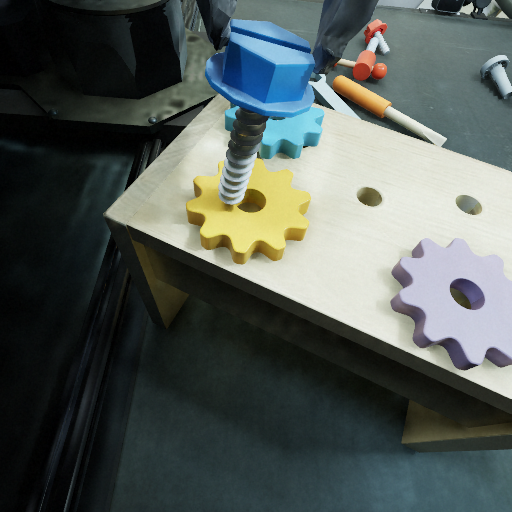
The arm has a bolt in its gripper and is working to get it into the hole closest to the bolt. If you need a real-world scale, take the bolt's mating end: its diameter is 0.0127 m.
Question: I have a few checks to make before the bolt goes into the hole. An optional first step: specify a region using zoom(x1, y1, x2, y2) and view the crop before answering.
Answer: zoom(130, 70, 300, 240)
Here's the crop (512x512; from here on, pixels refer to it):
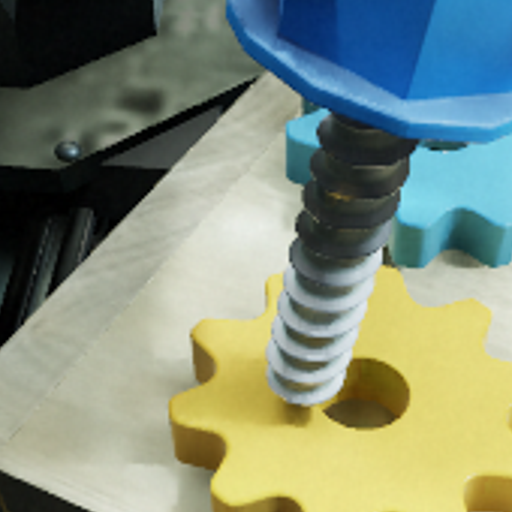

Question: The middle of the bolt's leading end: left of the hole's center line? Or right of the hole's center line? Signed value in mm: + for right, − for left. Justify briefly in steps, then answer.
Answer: Lower end at (301, 380), hole at (362, 392)
Gap along the axis ≈ 4.1 mm
Pushed straight in, it lands at (300, 400)
Its miss has a component of 61.4 px left
Scale that way ≈ 7.08 px/mm
Offset = 61.4 / 7.08 = 8.7 mm
=> -8.7

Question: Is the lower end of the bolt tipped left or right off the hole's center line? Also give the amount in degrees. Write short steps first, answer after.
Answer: Lower end at (301, 380)
30 mm back along its center line: (353, 191)
If it were straight, that would be at (305, 198)
The difference has a component of 47.2 px right
At about 8.87 px/mm, that's 47.2 / 8.87 = 5.3 mm
Its top leans asin(5.3 / 30) = 10° that way, so its lower end points left
=> 10° left

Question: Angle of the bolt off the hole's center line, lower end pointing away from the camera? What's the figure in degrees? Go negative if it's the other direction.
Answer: -5

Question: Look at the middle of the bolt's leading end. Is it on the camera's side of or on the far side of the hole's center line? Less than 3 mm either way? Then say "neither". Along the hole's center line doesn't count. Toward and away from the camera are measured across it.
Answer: neither

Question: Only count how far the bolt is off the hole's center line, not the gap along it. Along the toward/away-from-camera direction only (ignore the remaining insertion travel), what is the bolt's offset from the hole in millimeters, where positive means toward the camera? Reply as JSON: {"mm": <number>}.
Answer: {"mm": 2.3}
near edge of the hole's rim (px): (361, 429)
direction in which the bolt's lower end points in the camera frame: [-0.26, 0.58, 0.77]
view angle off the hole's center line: 42°
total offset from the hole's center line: 9.0 mm
